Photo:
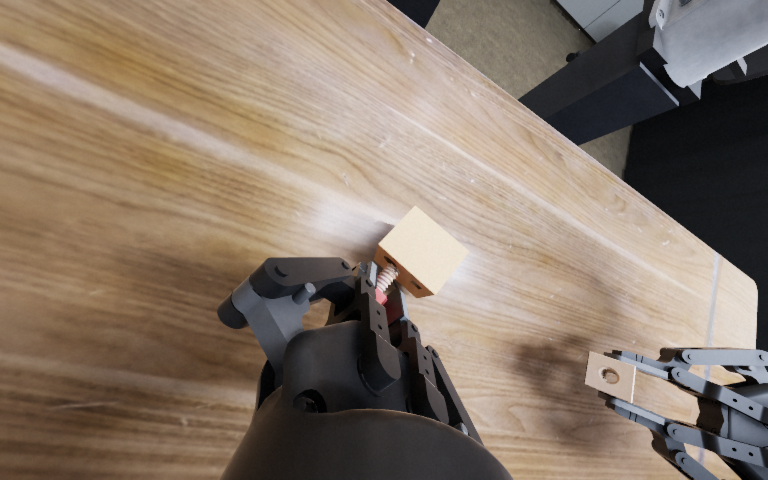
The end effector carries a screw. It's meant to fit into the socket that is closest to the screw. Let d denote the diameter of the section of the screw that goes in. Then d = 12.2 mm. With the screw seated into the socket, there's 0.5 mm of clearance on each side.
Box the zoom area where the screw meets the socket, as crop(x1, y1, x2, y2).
crop(350, 230, 450, 330)
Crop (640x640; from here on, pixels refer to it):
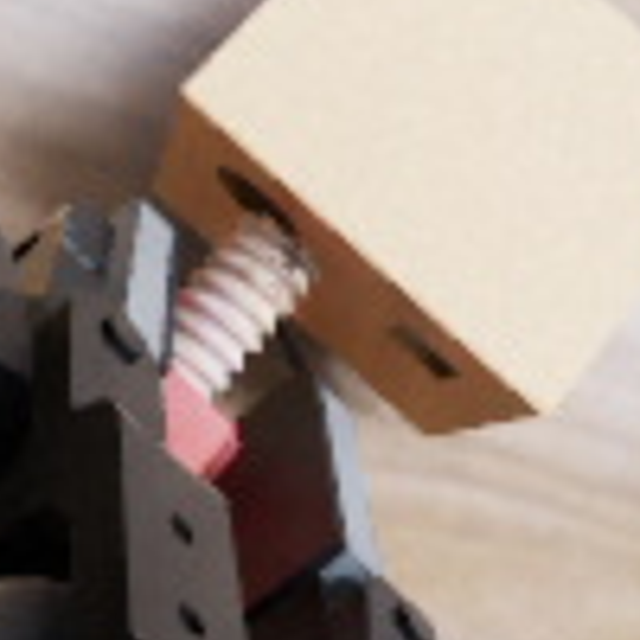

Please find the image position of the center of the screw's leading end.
(286, 242)

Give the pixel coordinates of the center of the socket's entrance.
(257, 204)

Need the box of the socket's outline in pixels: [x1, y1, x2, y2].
[217, 167, 297, 241]

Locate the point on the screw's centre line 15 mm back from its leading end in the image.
(205, 334)

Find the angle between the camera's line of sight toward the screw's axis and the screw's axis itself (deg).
78

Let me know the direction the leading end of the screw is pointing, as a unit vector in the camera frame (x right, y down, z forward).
[0.66, -0.70, 0.27]

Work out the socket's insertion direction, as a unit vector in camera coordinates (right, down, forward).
[0.66, -0.70, 0.29]

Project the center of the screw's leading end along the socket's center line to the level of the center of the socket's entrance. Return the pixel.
(292, 236)

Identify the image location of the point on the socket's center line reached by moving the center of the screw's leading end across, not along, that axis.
(251, 210)

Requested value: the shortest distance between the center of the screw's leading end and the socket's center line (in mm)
5.8
